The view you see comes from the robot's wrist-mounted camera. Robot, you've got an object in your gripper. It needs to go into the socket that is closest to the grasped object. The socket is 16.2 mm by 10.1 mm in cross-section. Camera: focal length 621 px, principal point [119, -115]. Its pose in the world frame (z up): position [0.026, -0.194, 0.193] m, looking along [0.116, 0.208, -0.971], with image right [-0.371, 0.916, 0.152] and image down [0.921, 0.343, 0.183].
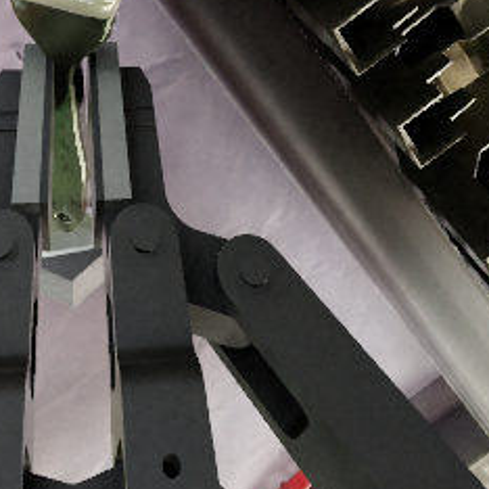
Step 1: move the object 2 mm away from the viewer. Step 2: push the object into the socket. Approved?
Not yet. That move goes the wrong way. Turn the object 26.6 deg anticlockwise, as seen from its back end. Move the object 2 mm toward the viewer. Then push it straight in.
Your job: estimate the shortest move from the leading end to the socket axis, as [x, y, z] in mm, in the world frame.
[1.1, 0.3, 2.0]
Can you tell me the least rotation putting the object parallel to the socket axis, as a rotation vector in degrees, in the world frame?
[0, 1, 1]
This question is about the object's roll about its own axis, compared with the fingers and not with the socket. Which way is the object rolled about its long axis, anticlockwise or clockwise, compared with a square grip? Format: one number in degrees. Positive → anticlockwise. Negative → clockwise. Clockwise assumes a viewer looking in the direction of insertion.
-20.4
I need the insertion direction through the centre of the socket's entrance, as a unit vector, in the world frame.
[0.80, 0.37, -0.48]
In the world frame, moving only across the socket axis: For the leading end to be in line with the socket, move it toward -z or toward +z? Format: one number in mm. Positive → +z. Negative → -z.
2
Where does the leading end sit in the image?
[66, 222]
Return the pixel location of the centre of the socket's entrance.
[67, 231]
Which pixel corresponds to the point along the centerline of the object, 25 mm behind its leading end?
[66, 183]
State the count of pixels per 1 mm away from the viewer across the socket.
3.4
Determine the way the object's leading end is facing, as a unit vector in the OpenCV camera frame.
[-0.04, 0.78, 0.62]
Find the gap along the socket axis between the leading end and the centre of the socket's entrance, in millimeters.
1
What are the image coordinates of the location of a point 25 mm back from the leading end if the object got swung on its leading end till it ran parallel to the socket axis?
[64, 185]
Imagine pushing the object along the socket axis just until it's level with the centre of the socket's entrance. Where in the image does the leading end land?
[66, 223]
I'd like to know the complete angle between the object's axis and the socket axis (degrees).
1.4
